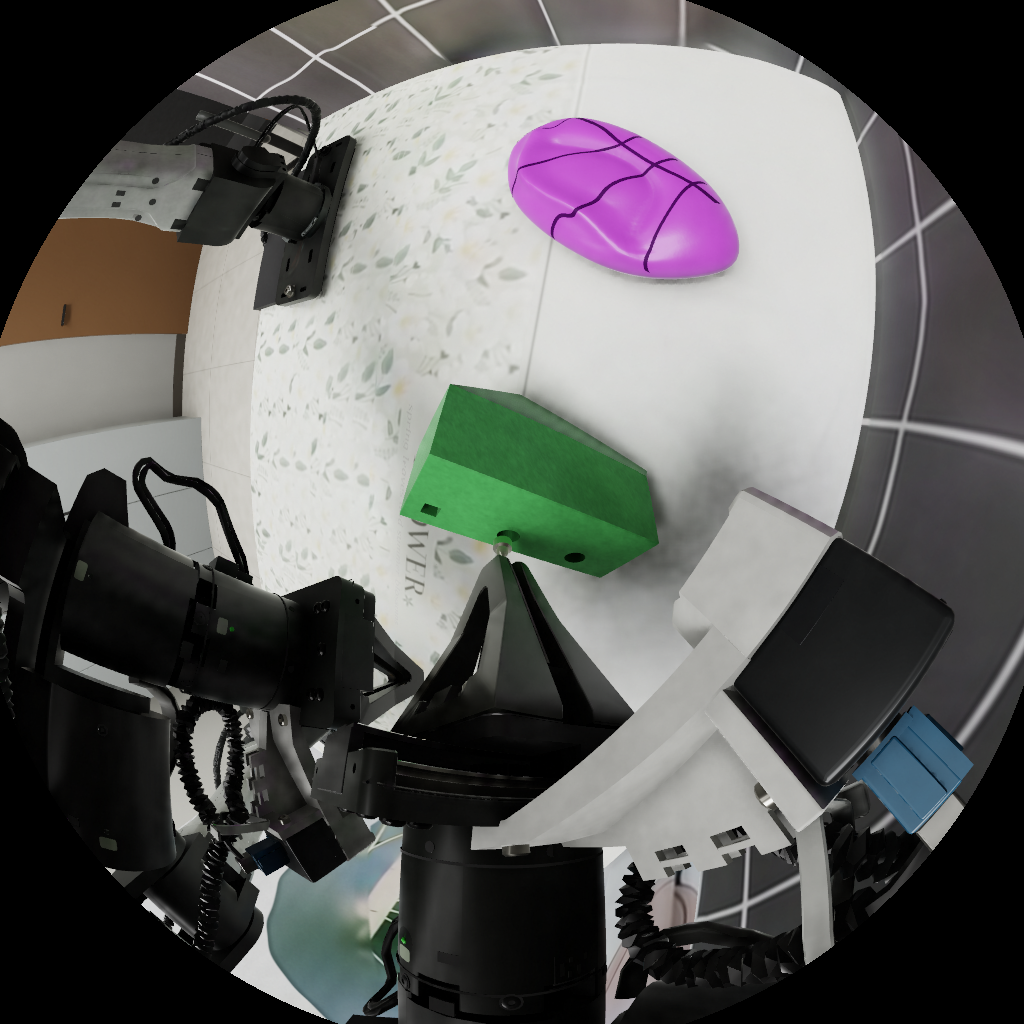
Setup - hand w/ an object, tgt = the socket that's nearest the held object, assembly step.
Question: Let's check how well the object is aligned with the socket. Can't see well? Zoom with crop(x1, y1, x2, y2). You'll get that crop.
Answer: crop(460, 480, 560, 580)
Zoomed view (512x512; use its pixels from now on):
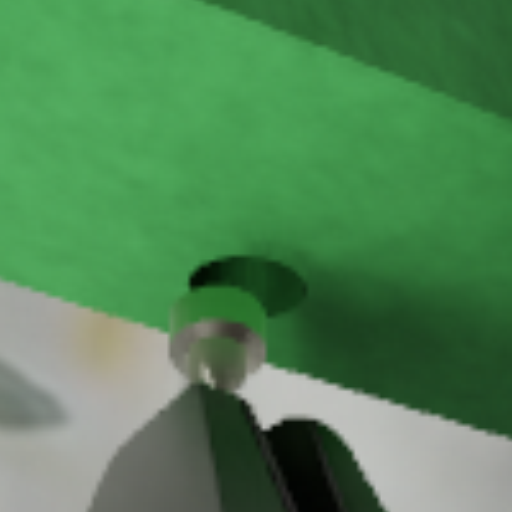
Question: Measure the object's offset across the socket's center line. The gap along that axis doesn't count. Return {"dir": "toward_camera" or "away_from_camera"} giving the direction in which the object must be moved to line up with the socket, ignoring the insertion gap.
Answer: {"dir": "away_from_camera"}
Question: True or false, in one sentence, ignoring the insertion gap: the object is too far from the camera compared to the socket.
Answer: False, it is not too far from the camera.
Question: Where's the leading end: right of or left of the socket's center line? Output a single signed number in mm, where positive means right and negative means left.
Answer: -2
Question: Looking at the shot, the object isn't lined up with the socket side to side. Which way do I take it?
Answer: Right
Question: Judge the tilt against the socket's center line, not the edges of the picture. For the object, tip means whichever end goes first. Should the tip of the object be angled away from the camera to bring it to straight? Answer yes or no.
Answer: no
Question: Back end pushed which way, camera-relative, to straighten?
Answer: Away from the camera.
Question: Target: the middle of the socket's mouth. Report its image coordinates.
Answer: [247, 287]
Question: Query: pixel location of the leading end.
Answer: [217, 318]
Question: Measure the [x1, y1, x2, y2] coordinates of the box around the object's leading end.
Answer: [169, 285, 265, 350]
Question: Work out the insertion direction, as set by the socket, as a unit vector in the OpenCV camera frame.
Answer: [0.06, -0.82, 0.57]
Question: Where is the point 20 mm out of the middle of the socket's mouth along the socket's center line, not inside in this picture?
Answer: [233, 480]
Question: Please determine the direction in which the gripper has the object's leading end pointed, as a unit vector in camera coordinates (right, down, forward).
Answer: [-0.01, -0.67, 0.74]
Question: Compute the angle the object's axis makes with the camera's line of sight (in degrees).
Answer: 47.0 deg
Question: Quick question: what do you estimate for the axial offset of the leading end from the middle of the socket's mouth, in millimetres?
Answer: 9 mm
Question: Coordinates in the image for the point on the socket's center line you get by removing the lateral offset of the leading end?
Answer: [241, 371]
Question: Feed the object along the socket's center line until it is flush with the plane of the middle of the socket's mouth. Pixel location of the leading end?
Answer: [224, 232]
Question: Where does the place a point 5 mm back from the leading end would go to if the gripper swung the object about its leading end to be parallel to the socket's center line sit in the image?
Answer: [213, 368]
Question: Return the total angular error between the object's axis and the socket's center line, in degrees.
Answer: 13.3 deg
